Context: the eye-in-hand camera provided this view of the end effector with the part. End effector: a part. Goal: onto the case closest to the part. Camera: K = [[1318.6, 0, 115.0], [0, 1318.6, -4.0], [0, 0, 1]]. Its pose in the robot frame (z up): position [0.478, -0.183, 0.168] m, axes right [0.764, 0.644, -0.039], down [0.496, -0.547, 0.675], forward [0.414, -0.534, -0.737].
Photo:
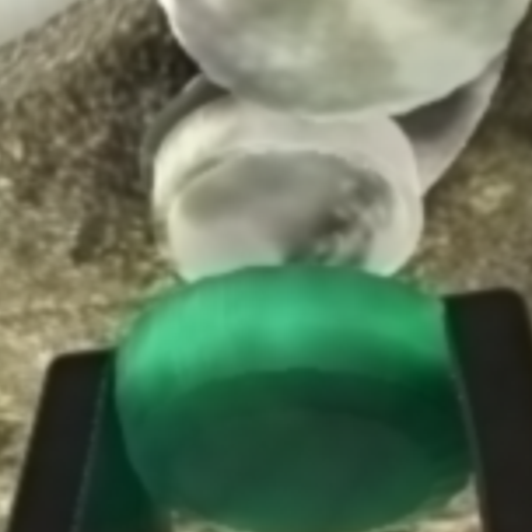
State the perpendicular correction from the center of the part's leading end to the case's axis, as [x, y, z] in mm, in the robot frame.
[2.8, -2.4, 0.0]
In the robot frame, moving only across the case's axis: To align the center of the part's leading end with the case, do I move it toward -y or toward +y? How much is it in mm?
-y, 2.4 mm
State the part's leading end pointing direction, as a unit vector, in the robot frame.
[0.02, 0.01, -1.00]
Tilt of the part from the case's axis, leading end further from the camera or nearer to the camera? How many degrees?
0 deg
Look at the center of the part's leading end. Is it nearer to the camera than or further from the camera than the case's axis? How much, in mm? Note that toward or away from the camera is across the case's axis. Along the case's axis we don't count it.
Nearer, 3.7 mm
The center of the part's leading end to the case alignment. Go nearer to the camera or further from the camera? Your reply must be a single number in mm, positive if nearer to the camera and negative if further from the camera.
-3.7
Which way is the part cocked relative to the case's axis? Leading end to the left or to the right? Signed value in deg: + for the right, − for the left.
1
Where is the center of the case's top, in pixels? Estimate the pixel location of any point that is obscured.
(287, 230)
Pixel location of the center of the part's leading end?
(295, 369)
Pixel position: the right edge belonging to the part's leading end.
(481, 365)
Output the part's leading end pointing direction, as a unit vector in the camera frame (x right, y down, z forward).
[0.06, -0.67, 0.74]
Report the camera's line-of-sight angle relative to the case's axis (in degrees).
53 deg
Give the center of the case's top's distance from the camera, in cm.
13.5 cm
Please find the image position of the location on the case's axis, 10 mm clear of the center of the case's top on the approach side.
(293, 315)
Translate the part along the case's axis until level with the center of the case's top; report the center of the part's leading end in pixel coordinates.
(284, 207)
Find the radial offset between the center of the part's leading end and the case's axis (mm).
3.7 mm
